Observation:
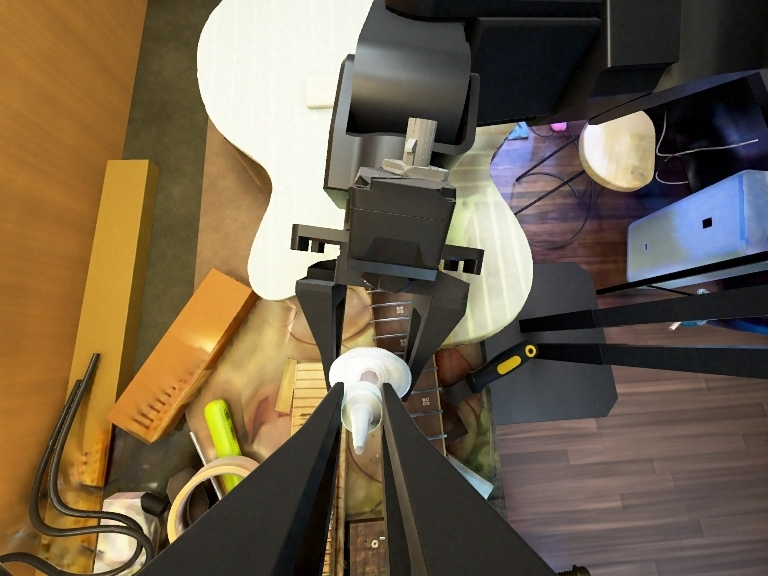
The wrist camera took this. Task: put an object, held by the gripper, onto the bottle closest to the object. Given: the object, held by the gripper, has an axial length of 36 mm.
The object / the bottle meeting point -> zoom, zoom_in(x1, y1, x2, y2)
zoom_in(290, 340, 430, 480)
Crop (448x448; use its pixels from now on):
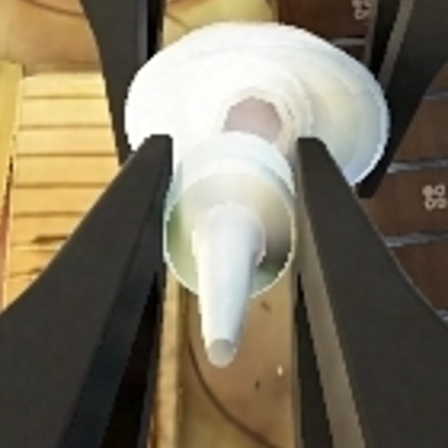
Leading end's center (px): (232, 197)
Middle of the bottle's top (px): (253, 128)
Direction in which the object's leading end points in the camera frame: [-0.05, 0.06, 1.00]
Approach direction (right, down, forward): [-0.05, 0.20, 0.98]
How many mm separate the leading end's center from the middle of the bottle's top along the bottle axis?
Hard to tell when looking along the axis: about 16 to 31 mm. A side view would help.
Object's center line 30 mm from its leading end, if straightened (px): (222, 269)
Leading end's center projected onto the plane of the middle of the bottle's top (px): (236, 170)
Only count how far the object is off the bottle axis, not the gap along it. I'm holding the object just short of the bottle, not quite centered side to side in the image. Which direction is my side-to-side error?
Leftward.
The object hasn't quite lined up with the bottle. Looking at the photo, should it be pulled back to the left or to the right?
It should be pulled back to the right.
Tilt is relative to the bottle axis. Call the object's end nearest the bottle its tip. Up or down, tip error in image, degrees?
Up 8°
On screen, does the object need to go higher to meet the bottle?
Yes
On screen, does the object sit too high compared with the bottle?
No
